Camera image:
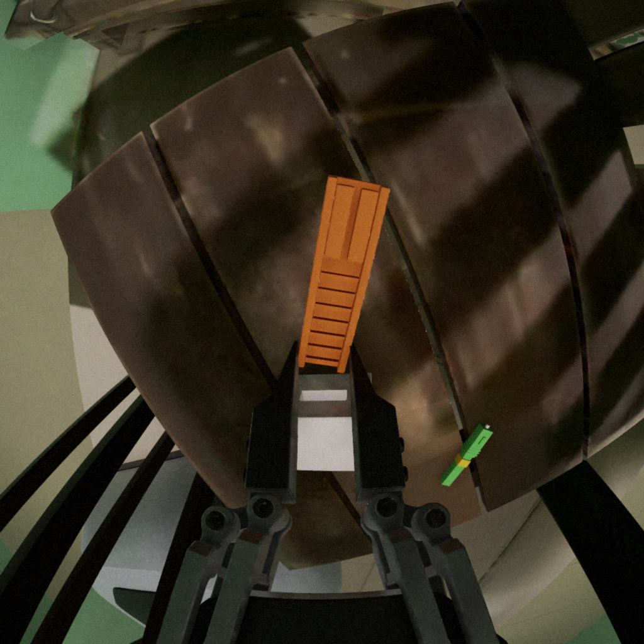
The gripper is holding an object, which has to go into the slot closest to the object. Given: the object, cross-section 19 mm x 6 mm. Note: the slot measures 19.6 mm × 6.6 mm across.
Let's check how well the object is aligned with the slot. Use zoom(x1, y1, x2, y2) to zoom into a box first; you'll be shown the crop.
zoom(240, 170, 500, 430)
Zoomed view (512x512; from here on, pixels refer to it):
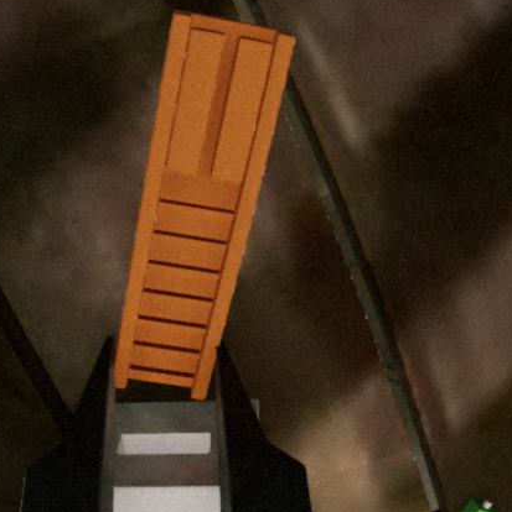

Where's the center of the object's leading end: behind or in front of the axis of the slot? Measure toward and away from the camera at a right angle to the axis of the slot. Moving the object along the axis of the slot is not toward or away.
behind

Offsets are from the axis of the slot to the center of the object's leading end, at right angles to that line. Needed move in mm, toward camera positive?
2.0 mm

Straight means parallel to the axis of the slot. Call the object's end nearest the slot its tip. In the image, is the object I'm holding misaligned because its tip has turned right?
No

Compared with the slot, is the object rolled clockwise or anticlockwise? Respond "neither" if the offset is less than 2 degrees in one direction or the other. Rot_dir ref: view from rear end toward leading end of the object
anticlockwise

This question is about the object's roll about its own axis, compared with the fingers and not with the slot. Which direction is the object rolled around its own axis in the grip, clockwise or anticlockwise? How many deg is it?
clockwise, 1 degree

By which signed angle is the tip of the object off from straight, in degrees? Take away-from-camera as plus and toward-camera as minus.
+5°

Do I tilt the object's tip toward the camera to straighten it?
Yes.

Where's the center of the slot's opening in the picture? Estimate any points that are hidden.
(164, 443)

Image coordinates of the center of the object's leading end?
(158, 385)

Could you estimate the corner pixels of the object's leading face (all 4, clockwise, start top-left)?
(113, 369), (204, 383), (205, 401), (110, 388)

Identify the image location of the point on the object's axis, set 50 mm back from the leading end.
(207, 151)

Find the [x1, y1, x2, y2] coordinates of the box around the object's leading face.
[110, 369, 205, 401]

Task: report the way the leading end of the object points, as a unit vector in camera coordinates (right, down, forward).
[-0.16, 0.84, 0.52]

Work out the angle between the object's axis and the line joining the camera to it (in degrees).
51 degrees

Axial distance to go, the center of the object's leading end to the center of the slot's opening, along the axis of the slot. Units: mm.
13.9 mm

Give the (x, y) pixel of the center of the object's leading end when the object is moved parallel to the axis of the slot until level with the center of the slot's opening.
(165, 437)

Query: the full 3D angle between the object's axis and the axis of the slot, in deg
16 degrees
